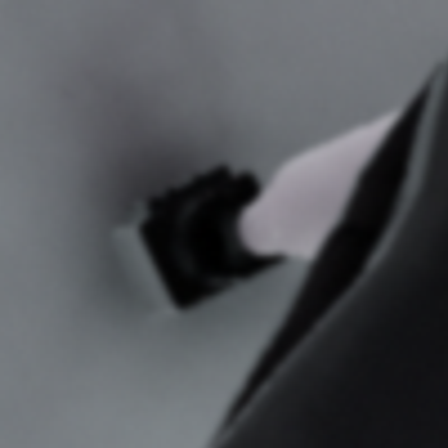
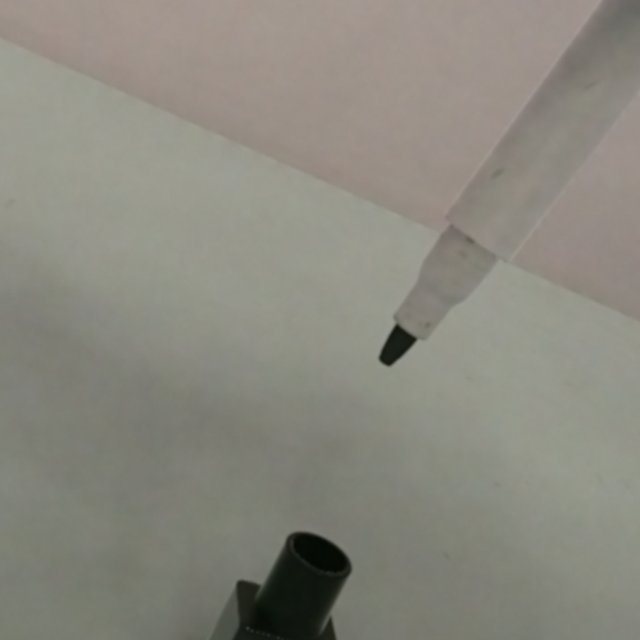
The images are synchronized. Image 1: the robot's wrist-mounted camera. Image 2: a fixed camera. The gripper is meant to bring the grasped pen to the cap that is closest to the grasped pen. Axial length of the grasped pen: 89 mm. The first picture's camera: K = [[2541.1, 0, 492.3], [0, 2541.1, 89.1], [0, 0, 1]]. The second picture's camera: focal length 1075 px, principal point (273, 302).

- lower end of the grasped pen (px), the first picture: (245, 235)
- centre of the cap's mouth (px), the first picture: (231, 235)
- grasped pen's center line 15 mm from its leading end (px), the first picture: (303, 212)
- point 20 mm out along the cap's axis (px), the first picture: (267, 223)
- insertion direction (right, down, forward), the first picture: [-0.27, 0.11, 0.96]
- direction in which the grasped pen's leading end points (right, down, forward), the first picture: [-0.42, 0.18, 0.89]
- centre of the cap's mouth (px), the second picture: (319, 553)
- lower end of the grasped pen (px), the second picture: (383, 363)
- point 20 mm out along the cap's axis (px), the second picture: (387, 419)
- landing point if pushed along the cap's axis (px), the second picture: (293, 544)
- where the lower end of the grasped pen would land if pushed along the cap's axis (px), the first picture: (199, 250)
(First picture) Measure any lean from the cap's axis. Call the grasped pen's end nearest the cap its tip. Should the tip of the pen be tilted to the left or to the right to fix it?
The tip should be tilted to the right.
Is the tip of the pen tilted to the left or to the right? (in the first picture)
The tip is tilted to the left.
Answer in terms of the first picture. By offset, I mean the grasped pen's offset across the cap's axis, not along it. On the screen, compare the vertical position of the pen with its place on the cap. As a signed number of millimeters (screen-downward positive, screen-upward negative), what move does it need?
-1.6 mm
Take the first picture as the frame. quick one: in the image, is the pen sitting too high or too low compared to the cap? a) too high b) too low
b
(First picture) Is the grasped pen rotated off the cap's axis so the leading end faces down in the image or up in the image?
down
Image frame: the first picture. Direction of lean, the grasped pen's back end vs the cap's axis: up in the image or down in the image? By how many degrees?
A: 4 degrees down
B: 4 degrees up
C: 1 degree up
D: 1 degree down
B
